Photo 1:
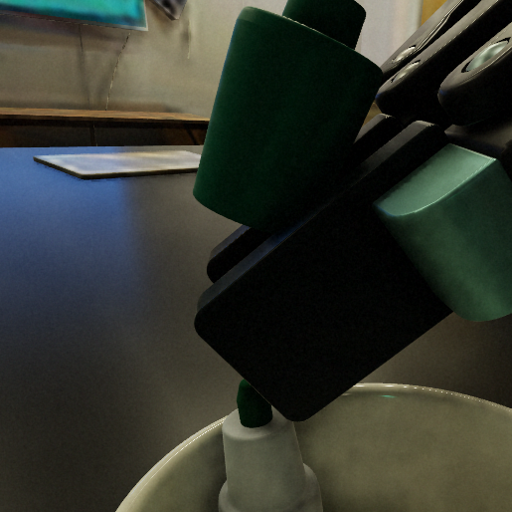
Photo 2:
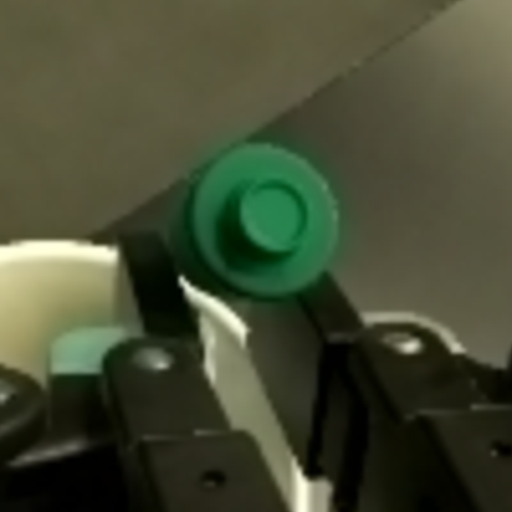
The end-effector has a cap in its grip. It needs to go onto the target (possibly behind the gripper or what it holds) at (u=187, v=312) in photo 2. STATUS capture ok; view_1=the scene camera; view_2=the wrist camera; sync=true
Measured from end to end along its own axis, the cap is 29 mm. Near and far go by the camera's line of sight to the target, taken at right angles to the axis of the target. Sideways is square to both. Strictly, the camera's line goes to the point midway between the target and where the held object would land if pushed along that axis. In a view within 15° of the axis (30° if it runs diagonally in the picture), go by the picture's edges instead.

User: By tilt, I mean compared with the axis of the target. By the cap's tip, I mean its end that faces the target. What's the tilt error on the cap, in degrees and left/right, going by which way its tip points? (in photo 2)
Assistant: 8° left

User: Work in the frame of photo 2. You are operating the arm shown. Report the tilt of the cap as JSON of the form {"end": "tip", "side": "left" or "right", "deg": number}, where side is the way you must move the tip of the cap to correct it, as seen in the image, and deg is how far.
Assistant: {"end": "tip", "side": "right", "deg": 8}

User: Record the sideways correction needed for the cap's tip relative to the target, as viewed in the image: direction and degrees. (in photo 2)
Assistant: Right, 8°

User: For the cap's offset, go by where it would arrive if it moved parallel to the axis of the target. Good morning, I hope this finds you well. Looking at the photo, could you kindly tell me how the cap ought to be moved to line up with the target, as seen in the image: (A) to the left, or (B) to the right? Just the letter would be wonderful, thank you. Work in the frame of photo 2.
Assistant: A

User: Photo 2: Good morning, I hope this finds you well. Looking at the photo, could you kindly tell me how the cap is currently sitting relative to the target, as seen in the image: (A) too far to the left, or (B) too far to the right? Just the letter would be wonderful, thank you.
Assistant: B

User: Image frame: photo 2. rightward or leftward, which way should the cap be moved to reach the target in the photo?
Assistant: leftward

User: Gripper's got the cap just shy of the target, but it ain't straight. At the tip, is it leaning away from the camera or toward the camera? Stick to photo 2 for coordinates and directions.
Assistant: Away
